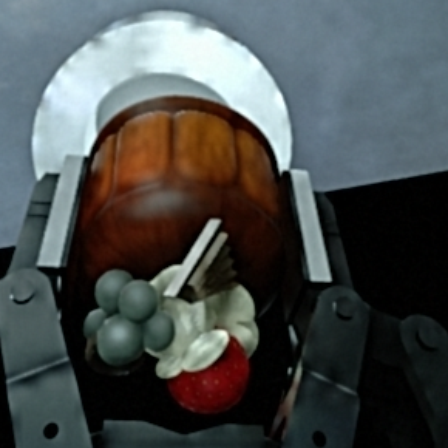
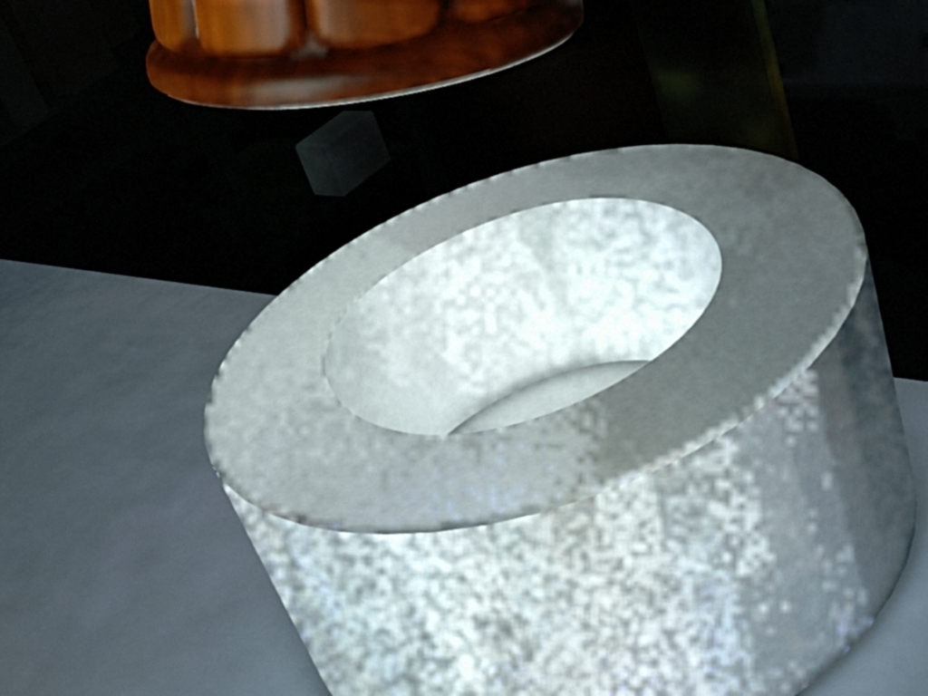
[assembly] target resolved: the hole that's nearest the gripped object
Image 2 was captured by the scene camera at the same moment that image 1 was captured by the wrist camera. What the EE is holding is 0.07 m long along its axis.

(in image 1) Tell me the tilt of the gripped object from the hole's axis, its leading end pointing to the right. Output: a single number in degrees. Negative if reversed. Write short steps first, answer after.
Leading end at (182, 179)
50 mm back along its center line: (177, 296)
If it were straight, that would be at (187, 259)
The difference has a component of 11.2 px to the left
At about 4.13 px/mm, that's 11.2 / 4.13 = 2.7 mm
Its rear end leans asin(2.7 / 50) = 3° that way, so its leading end points to the right
Answer: 3

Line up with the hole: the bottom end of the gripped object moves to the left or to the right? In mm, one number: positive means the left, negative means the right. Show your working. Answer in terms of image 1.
Leading end at (182, 179), hole at (163, 149)
Gap along the axis ≈ 45.9 mm
Pushed straight in, it lands at (179, 136)
Its miss has a component of 15.7 px to the right
Scale that way ≈ 2.42 px/mm
Offset = 15.7 / 2.42 = 6.5 mm
Answer: 6.5

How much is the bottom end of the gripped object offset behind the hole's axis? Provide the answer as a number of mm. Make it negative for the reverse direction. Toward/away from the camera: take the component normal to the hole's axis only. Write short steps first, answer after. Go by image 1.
Image 1: leading end at (182, 179), hole at (163, 149)
Image 2: leading end at (368, 50), hole at (518, 303)
Let g be the gap along the axis, d the offset away from image 1's camera, and s the offset to the right in image 1
s ≈ 6.5 mm
In image 1 it looks 9.6 mm out along the axis: 0.33 g + 0.94 d - 0.04 s = 9.6
In image 2 it looks 41.5 mm out along the axis: 0.88 g + 0.27 d + 0.38 s = 41.5
Solving: g = 46.1 mm, d = -5.7 mm
Answer: -5.7

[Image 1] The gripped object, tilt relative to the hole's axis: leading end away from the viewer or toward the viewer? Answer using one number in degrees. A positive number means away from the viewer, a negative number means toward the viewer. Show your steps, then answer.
If it were straight, the gripped object would be seen about 22° from end-on
It's seen about 34° from end-on
Its rear end leans 34 - 22 = 12° away from the viewer, so its leading end points toward the viewer
Answer: -12

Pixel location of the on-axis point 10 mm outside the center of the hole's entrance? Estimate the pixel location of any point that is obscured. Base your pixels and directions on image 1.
(163, 158)

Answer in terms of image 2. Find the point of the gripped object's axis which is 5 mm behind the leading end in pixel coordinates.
(362, 15)

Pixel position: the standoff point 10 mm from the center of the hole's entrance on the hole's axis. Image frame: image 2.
(499, 250)

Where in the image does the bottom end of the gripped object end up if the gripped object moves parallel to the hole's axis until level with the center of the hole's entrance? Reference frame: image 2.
(467, 315)

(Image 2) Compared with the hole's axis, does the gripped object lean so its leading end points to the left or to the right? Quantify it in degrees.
left, 12 degrees

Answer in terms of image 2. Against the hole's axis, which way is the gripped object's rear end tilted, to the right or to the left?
right
